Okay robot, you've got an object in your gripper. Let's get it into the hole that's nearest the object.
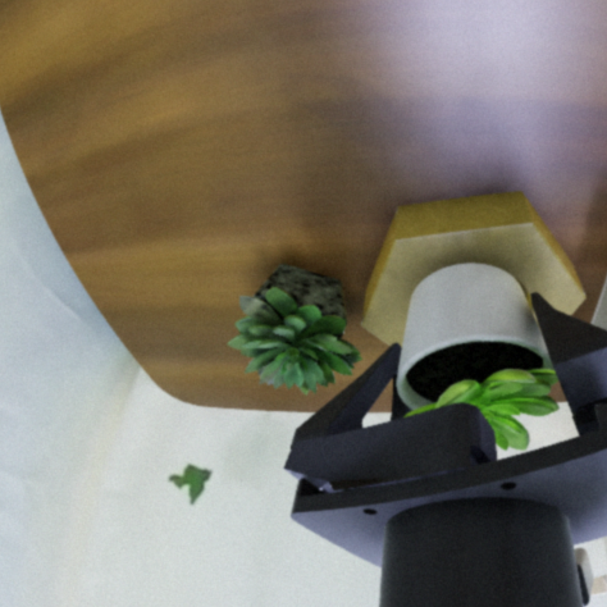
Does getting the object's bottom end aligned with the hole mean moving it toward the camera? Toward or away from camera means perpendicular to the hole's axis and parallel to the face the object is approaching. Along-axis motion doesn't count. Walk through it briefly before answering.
Leading end at (467, 304), hole at (474, 313)
Gap along the axis ≈ 10.7 mm
Pushed straight in, it lands at (465, 290)
Its miss has a component of 23.8 px toward the camera
Scale that way ≈ 1.24 px/mm
Offset = 23.8 / 1.24 = 19.2 mm
=> No
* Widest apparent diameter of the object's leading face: 112 px
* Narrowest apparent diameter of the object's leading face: 78 px
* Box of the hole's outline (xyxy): [416, 269, 531, 348]
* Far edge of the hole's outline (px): (478, 348)
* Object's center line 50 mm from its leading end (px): (476, 385)
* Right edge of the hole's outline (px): (531, 305)
